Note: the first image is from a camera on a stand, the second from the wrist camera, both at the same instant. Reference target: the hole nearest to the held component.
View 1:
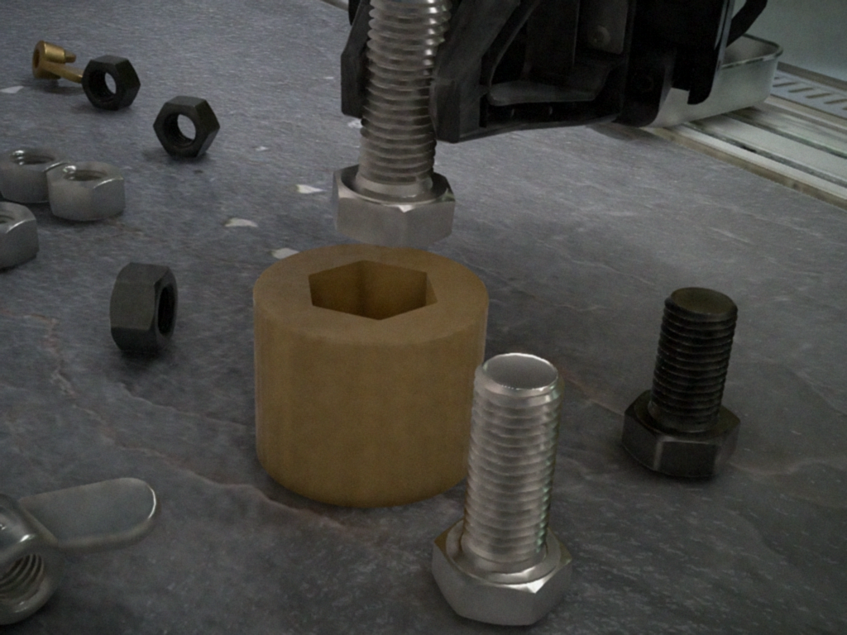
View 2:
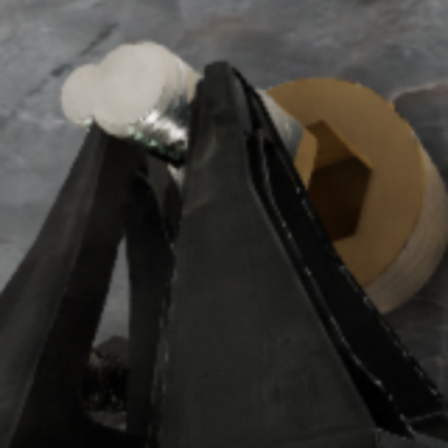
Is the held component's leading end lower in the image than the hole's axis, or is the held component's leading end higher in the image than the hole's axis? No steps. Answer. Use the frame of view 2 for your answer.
Higher
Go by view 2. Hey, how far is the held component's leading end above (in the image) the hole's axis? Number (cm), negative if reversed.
+0.1
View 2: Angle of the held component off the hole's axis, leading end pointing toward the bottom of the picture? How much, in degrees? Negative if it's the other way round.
0.0
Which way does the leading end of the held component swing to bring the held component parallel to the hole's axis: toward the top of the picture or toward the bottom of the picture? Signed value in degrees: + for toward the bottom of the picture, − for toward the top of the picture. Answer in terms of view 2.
0.0
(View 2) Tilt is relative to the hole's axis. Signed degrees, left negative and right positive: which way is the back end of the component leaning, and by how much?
-3.6°
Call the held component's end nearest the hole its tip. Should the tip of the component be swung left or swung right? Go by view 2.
It should be swung left.
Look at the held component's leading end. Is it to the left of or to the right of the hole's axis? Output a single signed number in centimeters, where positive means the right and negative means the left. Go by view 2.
-0.5
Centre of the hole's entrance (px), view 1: (371, 288)
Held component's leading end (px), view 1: (389, 225)
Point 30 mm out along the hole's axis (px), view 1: (375, 158)
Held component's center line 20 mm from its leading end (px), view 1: (398, 135)
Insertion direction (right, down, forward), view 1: [-0.05, 0.89, 0.44]
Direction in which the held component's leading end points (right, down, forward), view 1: [-0.10, 0.88, 0.47]
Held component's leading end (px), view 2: (257, 166)
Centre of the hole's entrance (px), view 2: (305, 187)
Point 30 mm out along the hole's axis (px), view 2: (257, 149)
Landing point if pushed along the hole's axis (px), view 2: (283, 185)
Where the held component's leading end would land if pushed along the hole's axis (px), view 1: (387, 296)
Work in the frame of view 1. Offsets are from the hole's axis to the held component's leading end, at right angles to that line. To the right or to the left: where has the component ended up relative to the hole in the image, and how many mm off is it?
To the right, 3 mm
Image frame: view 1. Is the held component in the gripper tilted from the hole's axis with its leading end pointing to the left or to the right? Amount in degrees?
3.0° left
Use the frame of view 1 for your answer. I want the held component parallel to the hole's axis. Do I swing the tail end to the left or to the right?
Left
